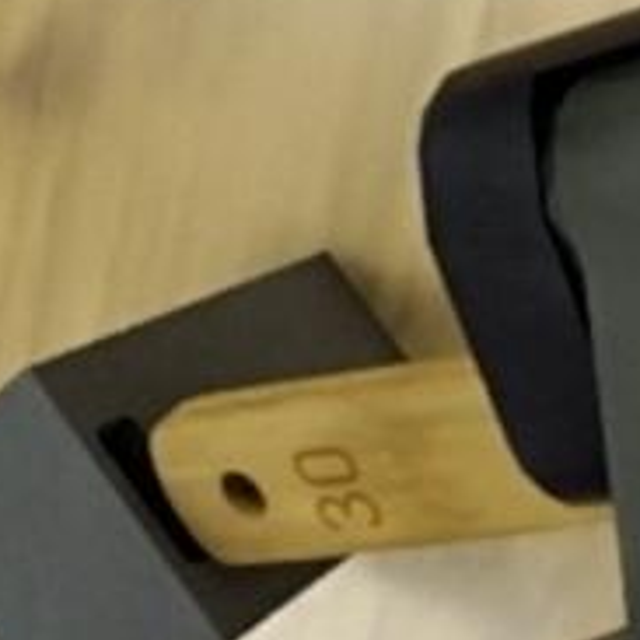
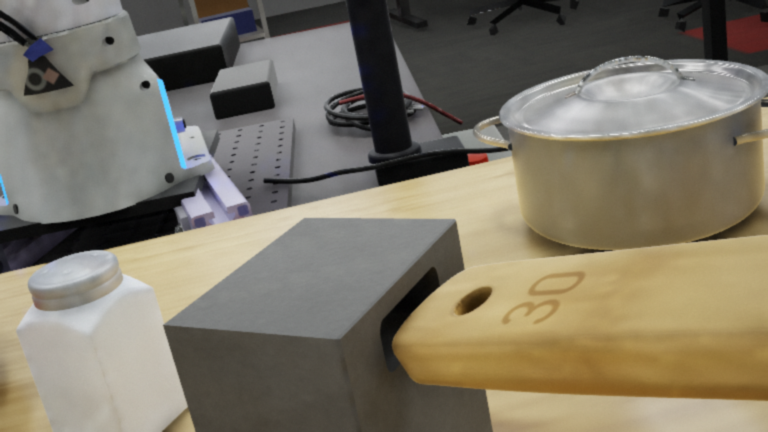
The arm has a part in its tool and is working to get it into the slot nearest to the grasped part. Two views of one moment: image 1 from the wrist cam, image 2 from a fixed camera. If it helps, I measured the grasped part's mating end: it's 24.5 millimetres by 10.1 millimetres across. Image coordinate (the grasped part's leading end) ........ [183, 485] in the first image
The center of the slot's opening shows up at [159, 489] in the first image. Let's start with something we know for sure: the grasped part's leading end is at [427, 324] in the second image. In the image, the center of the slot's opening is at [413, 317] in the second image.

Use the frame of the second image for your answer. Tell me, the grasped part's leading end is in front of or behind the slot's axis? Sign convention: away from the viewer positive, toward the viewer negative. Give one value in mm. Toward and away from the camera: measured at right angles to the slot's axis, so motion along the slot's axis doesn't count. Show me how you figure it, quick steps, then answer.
The second image: leading end at [427, 324], slot at [413, 317]
The first image: leading end at [183, 485], slot at [159, 489]
Let g be the gap along the axis, d the offset away from the second image's camera, and s the offset downward in the second image
s ≈ 1.1 mm
In the second image it looks 2.7 mm out along the axis: 0.89 g + 0.46 d = 2.7
In the first image it looks 1.8 mm across the axis (down is positive): -0.81 d + 0.59 s = 1.8
Solving: g = 3.8 mm, d = -1.4 mm
Answer: -1.4

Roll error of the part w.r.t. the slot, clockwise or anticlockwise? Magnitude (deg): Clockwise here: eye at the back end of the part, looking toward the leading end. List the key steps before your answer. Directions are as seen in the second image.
Across its leading end, its midline runs from [415, 305] to [439, 342]
Matched to the slot, that would run from [418, 302] to [436, 345]
So it's rolled about 11° anticlockwise
Answer: 11° anticlockwise

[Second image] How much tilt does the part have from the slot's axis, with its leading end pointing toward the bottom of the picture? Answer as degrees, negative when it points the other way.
3

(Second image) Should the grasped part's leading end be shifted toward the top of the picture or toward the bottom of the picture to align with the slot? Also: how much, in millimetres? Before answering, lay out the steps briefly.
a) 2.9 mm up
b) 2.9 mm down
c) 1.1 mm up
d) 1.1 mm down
Leading end at [427, 324], slot at [413, 317]
Gap along the axis ≈ 3.8 mm
Pushed straight in, it lands at [409, 322]
Its miss has a component of 5.6 px toward the bottom of the picture
Scale that way ≈ 5.3 px/mm
Offset = 5.6 / 5.3 = 1.1 mm
Answer: c

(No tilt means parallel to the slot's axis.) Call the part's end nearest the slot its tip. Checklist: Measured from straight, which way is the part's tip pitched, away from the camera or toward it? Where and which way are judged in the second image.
The tip is pitched 27° away from the camera.

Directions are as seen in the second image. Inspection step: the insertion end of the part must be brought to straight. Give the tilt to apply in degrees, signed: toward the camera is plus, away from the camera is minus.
27°
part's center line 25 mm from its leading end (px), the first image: [303, 469]
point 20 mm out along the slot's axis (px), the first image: [249, 417]
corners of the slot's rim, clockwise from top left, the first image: [91, 429], [129, 411], [226, 547], [191, 569]
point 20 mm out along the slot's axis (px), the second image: [512, 324]
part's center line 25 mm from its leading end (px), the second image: [518, 323]
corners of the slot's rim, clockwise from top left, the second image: [435, 263], [444, 311], [389, 377], [377, 324]
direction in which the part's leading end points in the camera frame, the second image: [-0.56, 0.10, 0.82]
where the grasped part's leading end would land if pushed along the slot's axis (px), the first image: [167, 498]

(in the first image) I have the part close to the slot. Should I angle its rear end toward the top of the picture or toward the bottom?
Top
